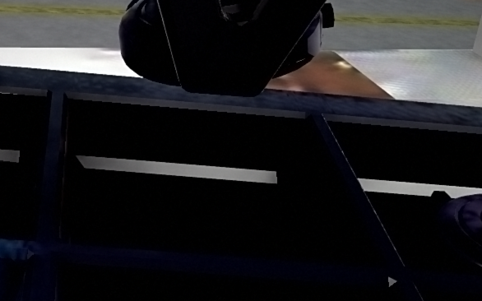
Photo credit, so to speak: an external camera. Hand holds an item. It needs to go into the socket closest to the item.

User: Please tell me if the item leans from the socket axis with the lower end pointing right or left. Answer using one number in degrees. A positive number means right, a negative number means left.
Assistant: 12

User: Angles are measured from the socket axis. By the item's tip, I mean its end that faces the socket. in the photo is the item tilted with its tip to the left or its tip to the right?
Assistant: right

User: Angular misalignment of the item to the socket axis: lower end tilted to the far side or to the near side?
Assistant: far side

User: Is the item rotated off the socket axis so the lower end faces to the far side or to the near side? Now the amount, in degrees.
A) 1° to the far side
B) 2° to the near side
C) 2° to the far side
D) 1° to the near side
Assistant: C

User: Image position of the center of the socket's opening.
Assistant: (202, 166)

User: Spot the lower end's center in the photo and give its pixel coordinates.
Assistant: (221, 51)

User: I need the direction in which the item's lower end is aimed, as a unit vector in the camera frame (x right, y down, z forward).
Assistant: [0.11, 0.92, 0.38]

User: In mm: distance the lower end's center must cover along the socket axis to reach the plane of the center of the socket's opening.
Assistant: 26.1 mm

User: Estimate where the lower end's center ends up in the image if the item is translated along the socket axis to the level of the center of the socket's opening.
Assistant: (203, 167)
